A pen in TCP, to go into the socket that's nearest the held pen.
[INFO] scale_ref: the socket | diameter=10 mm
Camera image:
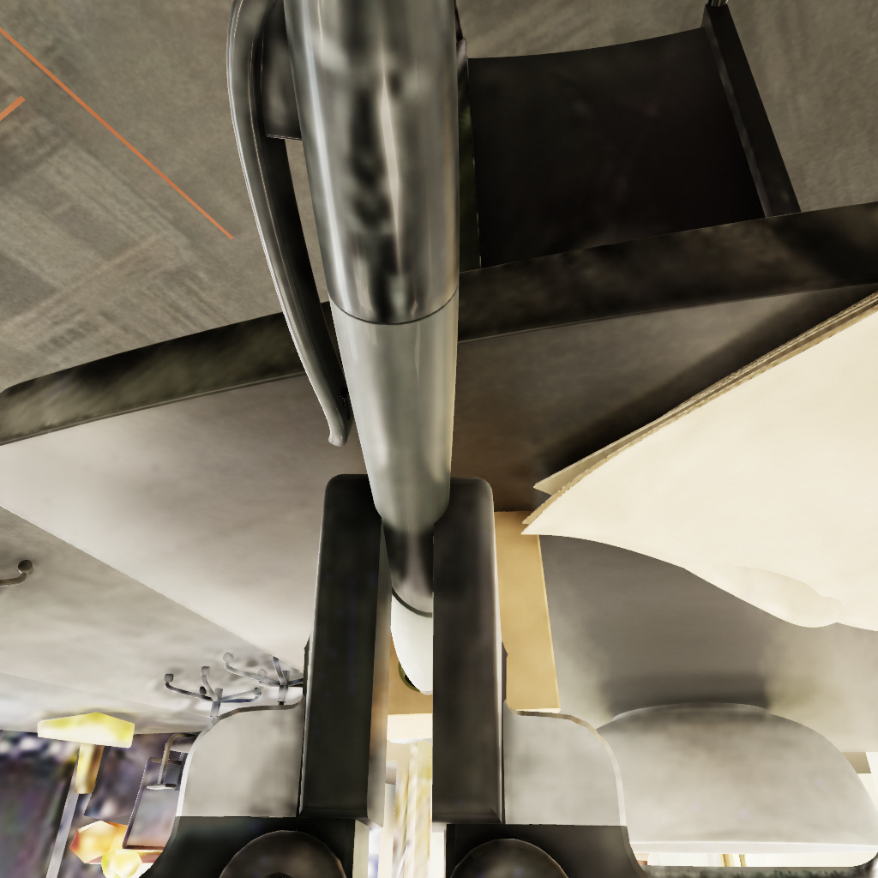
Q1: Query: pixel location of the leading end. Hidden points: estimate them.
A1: (427,685)
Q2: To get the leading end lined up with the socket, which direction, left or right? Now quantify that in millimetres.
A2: 1.1 mm left
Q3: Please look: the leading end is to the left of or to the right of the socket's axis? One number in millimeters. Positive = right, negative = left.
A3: 1.1
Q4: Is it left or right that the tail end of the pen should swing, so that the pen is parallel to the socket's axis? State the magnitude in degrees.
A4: 0°
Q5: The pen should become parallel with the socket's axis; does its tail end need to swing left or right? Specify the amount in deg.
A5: 0°
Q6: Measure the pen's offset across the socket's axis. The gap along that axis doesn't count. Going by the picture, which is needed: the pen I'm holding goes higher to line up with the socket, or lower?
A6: higher
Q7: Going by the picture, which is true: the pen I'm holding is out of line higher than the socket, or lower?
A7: lower
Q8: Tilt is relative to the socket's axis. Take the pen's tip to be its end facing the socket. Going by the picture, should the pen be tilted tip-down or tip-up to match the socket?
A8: tip-up
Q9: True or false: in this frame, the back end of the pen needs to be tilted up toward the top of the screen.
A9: False
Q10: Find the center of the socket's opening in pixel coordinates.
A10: (423,665)
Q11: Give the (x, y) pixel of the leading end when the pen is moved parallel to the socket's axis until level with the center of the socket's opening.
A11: (428,691)
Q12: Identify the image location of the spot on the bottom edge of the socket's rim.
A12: (423,689)
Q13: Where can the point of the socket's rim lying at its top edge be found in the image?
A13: (423,643)
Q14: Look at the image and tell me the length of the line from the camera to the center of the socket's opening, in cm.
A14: 16.2 cm
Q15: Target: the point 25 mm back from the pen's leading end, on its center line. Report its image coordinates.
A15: (424,646)
